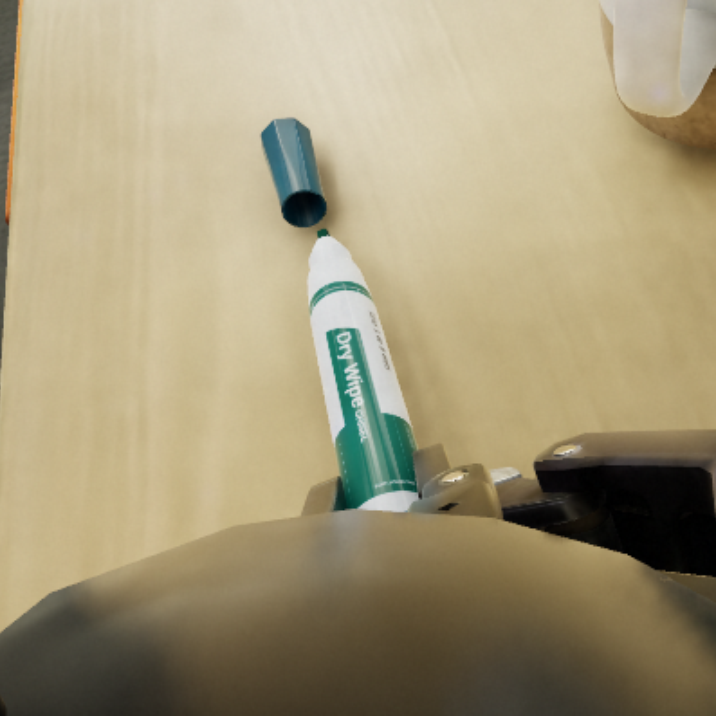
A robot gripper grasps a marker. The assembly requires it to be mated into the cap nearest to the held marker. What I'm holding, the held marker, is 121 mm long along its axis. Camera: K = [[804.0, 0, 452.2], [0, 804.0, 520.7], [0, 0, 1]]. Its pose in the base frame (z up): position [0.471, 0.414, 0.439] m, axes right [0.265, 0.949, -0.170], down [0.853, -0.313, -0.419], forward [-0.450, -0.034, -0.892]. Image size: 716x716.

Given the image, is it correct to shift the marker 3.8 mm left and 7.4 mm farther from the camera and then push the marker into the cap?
No. Tilt the marker's tail end 9.4° farther from the camera, pivoting on its leading end. Then make that move, and push it straight in.
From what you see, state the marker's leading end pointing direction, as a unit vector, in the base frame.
[-0.98, 0.00, -0.17]
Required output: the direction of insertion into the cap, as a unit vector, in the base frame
[-1.00, 0.00, -0.01]
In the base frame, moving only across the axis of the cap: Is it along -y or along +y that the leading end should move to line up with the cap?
-y
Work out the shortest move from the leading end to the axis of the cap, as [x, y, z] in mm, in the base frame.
[0.1, -4.6, -6.9]
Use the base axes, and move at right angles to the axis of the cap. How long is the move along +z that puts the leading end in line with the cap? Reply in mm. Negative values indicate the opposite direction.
-6.9
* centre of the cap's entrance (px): (304, 209)
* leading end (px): (324, 234)
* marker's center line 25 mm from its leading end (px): (336, 283)
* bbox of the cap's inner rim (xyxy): [283, 191, 324, 225]
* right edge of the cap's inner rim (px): (324, 204)
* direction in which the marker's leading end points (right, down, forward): [-0.23, -0.77, 0.60]
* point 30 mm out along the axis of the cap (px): (322, 276)
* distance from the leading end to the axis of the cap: 8.3 mm
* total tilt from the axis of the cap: 9.4°
